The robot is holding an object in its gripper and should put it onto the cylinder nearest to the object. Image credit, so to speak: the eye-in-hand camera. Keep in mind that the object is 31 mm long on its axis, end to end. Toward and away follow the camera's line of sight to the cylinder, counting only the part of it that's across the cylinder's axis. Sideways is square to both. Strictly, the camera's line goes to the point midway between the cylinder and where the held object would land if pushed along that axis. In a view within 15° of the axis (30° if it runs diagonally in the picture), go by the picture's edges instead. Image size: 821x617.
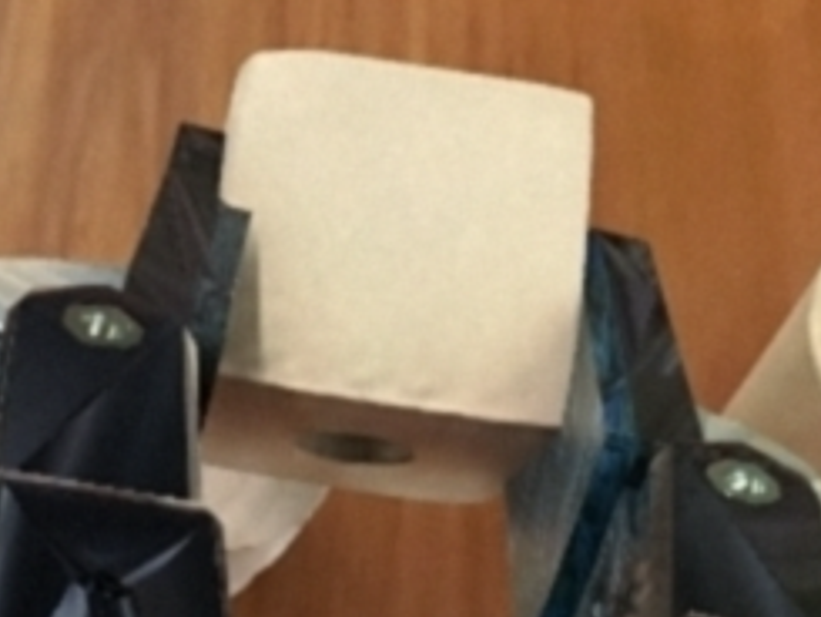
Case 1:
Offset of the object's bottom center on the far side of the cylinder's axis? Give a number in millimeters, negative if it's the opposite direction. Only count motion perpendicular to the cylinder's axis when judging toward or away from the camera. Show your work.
Bottom at (345, 337), cylinder at (217, 423)
Gap along the axis ≈ 34.1 mm
Pushed straight on, it lands at (299, 424)
Its miss has a component of 31.1 px farther from the camera
Scale that way ≈ 8.66 px/mm
Offset = 31.1 / 8.66 = 3.6 mm
Answer: 3.6

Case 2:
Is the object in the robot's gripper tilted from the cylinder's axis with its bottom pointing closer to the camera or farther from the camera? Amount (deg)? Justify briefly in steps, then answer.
Bottom at (345, 337)
30 mm back along its center line: (407, 223)
If it were straight, that would be at (403, 224)
The difference has a component of 2.8 px farther from the camera
At about 11.99 px/mm, that's 2.8 / 11.99 = 0.2 mm
Its rear end leans asin(0.2 / 30) = 0° that way
Answer: 0°

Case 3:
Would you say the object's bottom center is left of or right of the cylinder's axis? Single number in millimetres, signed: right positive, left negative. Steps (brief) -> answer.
Bottom at (345, 337), cylinder at (217, 423)
Gap along the axis ≈ 34.1 mm
Pushed straight on, it lands at (299, 424)
Its miss has a component of 76.6 px right
Scale that way ≈ 9.09 px/mm
Offset = 76.6 / 9.09 = 8.4 mm
Answer: 8.4

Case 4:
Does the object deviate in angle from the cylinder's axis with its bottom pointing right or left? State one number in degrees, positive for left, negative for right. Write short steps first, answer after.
Bottom at (345, 337)
30 mm back along its center line: (407, 223)
If it were straight, that would be at (403, 224)
The difference has a component of 3.5 px right
At about 13.05 px/mm, that's 3.5 / 13.05 = 0.3 mm
Its rear end leans asin(0.3 / 30) = 1° that way, so its bottom points left
Answer: 1

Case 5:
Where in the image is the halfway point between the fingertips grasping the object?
(387, 281)

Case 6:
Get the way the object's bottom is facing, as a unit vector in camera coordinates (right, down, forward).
[-0.20, 0.49, 0.85]

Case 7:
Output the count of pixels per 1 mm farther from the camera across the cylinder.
8.7

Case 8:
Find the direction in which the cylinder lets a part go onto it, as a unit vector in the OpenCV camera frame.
[-0.18, 0.49, 0.85]

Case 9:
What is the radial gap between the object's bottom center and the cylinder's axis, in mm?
9.2 mm
